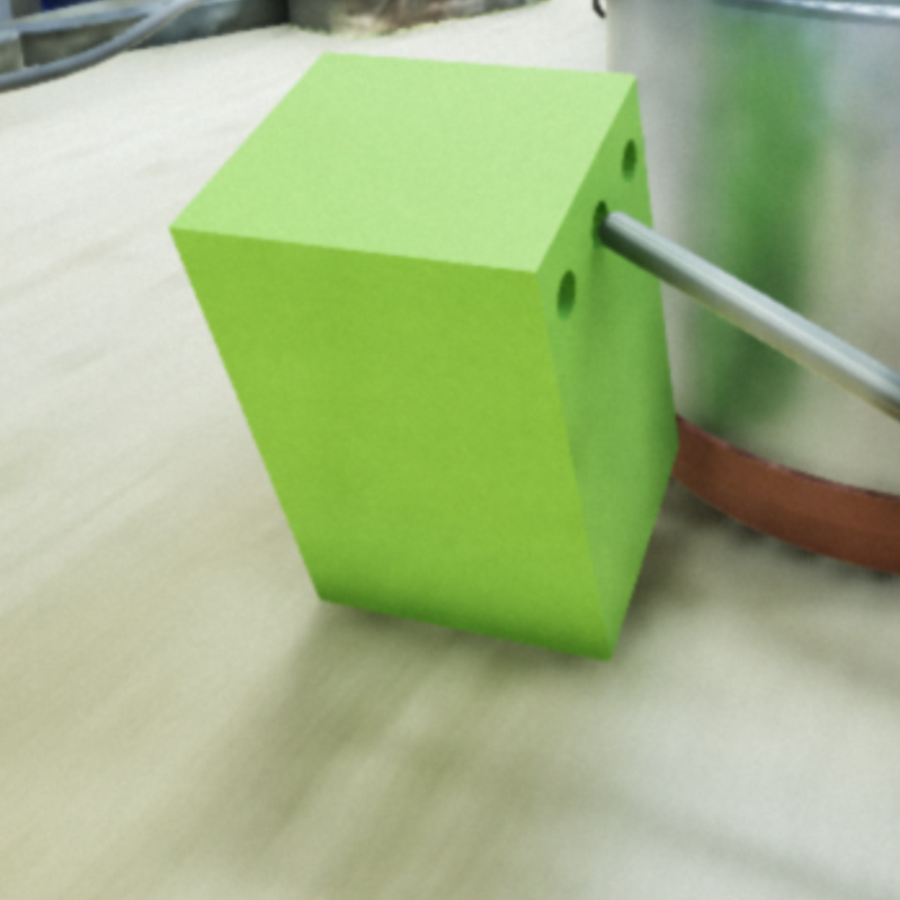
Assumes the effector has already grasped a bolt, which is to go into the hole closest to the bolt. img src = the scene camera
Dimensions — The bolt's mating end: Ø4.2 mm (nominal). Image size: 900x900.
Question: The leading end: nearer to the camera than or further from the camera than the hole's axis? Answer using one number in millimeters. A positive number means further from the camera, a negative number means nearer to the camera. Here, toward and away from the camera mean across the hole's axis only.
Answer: -0.4
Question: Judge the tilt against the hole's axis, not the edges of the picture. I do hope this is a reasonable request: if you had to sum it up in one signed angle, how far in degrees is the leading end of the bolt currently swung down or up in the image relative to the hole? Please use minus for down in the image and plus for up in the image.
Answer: +23°
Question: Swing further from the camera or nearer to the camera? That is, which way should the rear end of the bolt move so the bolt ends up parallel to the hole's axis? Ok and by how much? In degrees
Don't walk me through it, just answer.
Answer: further, 5°
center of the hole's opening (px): [599, 225]
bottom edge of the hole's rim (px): [597, 250]
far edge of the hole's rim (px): [607, 225]
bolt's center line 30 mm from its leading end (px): [846, 366]
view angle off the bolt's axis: 70°
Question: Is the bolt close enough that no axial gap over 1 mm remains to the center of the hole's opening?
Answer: yes
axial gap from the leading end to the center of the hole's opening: 0.7 mm
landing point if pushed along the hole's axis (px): [598, 223]
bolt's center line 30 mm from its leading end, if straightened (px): [883, 254]
